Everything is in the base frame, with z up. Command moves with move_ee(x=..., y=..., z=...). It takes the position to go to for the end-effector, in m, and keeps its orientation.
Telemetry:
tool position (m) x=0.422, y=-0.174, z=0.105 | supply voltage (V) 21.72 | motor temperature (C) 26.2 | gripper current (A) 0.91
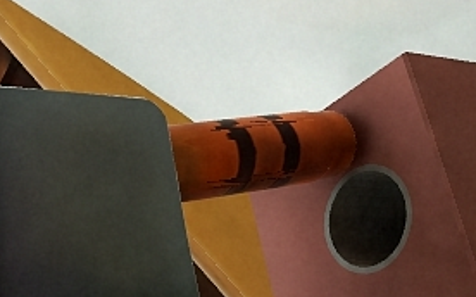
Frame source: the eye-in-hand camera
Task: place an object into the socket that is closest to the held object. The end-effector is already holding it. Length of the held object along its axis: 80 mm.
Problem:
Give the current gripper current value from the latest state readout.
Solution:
0.91 A

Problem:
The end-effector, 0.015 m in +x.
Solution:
move_ee(x=0.437, y=-0.174, z=0.105)
